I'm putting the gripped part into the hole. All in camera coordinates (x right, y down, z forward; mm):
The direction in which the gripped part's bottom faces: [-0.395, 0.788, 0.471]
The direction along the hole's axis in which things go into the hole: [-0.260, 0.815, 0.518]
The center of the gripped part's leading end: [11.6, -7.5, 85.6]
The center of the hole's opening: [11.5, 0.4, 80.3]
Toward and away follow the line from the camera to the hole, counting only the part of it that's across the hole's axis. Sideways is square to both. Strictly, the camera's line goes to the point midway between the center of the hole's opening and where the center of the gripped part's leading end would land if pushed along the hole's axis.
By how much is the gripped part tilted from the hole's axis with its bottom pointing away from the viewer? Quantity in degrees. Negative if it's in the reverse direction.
-4
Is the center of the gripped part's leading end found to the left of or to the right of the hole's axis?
left
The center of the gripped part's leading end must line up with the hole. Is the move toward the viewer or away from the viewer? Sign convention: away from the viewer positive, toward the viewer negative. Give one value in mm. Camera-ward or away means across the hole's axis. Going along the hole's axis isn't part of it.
-8.1
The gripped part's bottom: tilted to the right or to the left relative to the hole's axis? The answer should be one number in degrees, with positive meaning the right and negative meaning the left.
-7
